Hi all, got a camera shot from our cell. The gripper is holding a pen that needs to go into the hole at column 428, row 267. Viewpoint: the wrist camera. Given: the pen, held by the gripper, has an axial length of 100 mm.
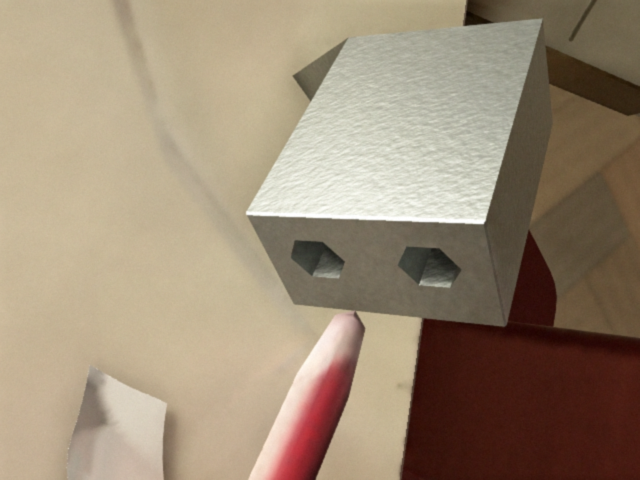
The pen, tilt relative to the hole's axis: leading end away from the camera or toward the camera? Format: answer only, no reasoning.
Toward
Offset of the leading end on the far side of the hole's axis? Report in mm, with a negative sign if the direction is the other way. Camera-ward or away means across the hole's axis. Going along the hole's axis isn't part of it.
4
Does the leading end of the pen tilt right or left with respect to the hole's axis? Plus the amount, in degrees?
Right, 1.5 degrees
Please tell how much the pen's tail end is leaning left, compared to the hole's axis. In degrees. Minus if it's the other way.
1.5
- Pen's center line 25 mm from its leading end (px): [293, 453]
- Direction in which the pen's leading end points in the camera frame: [0.38, -0.75, 0.54]
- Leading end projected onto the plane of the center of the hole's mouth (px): [374, 261]
